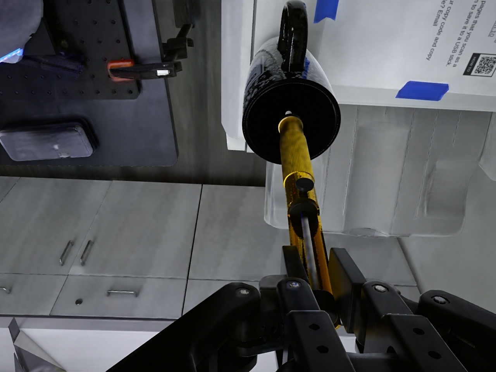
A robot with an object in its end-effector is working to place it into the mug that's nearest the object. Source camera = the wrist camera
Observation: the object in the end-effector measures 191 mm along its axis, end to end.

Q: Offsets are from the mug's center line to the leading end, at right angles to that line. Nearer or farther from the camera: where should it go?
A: farther

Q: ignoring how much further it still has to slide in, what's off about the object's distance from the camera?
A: it's too close

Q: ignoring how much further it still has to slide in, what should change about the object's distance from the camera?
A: make it farther
